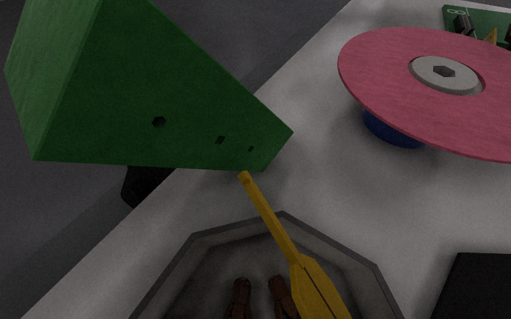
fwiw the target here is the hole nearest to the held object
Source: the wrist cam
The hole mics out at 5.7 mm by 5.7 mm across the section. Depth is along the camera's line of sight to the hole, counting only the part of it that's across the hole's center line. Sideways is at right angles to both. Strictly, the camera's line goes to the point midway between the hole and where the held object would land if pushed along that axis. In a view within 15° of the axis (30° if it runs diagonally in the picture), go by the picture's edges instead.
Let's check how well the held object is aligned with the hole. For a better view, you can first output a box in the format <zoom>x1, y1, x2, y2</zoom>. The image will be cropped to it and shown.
<zoom>200, 120, 310, 230</zoom>
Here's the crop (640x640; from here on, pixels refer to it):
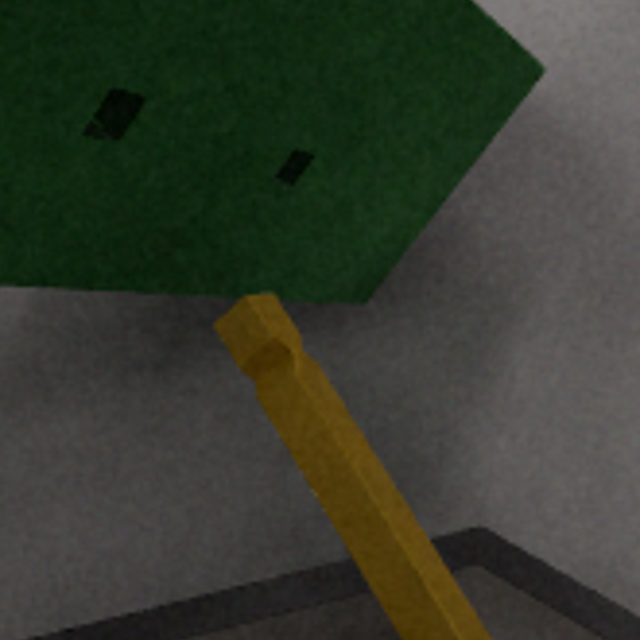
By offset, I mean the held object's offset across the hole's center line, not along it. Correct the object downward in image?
No
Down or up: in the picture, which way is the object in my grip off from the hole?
down
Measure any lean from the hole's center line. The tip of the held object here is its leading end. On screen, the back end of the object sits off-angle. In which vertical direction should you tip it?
Up
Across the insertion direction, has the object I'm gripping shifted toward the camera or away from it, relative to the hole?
It has shifted away from the camera.
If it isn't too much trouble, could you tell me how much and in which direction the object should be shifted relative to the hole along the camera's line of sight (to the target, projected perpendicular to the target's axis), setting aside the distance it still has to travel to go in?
7 mm toward the camera
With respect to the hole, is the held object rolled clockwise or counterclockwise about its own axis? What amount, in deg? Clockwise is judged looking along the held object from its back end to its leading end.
Can't tell exactly from this view: somewhere between 15° clockwise and 15° counterclockwise. I'd look again from closer, or from another side.
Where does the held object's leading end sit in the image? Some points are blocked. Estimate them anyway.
(243, 307)
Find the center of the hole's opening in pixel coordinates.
(115, 116)
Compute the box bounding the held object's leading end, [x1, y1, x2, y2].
[210, 292, 274, 324]
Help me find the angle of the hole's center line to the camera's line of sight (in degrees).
55
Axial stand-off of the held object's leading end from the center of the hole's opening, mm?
21 mm
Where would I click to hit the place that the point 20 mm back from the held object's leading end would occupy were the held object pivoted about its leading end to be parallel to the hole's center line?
(392, 455)
